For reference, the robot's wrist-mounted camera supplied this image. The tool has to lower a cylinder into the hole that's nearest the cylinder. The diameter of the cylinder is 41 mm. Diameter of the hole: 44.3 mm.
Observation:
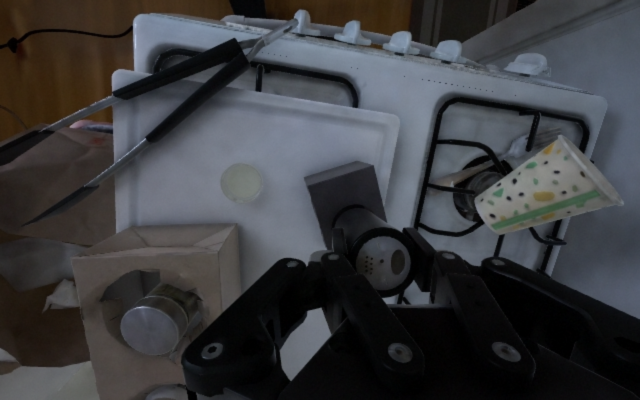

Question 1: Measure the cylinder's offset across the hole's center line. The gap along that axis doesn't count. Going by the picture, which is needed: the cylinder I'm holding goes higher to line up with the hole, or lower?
lower

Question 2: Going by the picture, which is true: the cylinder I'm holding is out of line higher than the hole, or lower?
higher

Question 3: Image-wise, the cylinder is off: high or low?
High

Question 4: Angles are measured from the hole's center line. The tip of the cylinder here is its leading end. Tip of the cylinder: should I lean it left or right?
Left.

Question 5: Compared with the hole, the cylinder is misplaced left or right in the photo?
Left

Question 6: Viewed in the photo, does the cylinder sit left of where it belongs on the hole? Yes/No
Yes

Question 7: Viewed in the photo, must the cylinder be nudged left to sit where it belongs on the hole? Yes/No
No

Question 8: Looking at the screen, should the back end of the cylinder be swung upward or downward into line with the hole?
downward
